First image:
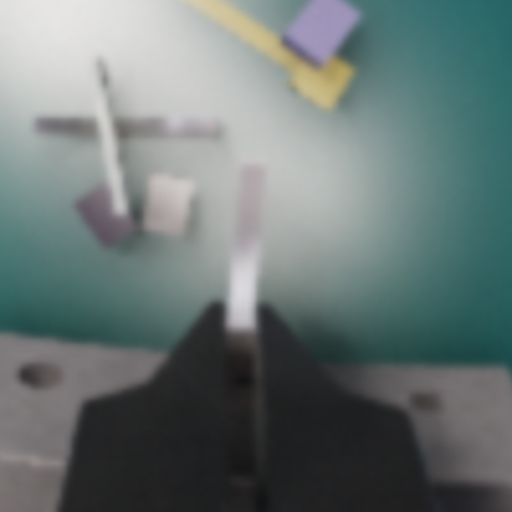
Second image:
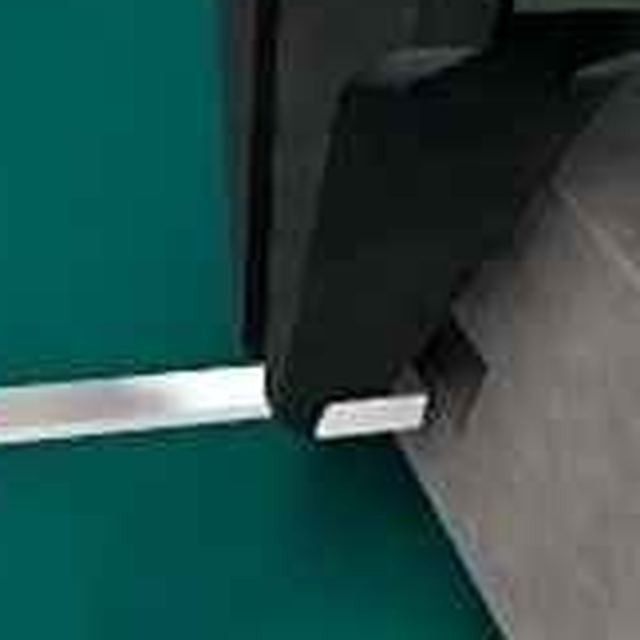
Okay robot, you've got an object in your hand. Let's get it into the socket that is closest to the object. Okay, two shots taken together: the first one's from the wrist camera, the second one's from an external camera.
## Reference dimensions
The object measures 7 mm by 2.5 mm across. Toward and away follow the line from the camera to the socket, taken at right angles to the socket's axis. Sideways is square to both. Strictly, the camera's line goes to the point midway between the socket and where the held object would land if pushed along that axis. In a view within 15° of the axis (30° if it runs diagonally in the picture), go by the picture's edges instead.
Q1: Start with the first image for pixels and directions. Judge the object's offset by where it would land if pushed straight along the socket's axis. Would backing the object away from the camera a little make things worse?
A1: Yes
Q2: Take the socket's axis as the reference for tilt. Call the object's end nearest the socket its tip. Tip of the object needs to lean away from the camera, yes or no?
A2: Yes
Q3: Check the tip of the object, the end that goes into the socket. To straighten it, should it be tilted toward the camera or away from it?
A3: Away from it
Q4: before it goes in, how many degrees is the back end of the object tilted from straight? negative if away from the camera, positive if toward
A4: -3°
